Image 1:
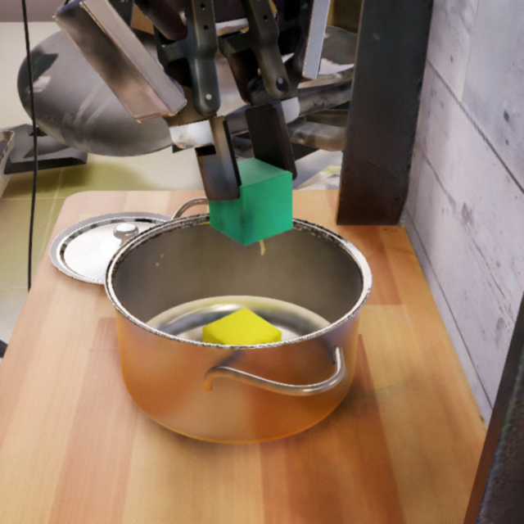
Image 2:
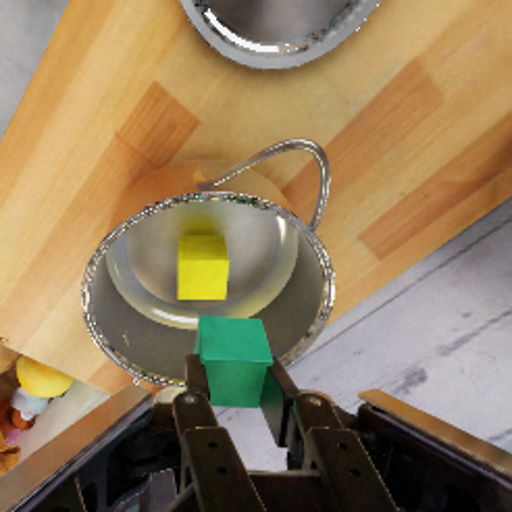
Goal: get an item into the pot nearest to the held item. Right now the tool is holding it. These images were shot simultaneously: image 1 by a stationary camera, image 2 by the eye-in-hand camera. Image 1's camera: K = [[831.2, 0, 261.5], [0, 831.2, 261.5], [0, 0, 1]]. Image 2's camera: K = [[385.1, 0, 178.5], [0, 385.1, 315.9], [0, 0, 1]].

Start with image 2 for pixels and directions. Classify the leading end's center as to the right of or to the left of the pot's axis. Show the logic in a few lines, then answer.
Leading end at (225, 340), pot at (206, 312)
Gap along the axis ≈ 21.5 mm
Pushed straight in, it lands at (221, 311)
Its miss has a component of 14.7 px right
Scale that way ≈ 1.92 px/mm
Offset = 14.7 / 1.92 = 7.7 mm
Answer: Right

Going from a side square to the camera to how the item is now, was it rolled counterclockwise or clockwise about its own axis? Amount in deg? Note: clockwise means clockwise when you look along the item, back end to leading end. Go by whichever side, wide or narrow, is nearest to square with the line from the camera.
Clockwise, 15°
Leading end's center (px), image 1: (251, 228)
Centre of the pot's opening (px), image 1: (238, 271)
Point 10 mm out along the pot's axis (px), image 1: (238, 253)
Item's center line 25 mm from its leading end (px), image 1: (249, 179)
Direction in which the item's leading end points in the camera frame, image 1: [0.03, 0.89, 0.46]
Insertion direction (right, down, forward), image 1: [-0.02, 0.87, 0.50]
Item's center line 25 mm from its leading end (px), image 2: (231, 378)
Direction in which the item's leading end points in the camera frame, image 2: [0.00, -0.60, 0.80]
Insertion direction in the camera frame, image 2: [-0.01, -0.65, 0.76]
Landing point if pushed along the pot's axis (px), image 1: (250, 266)
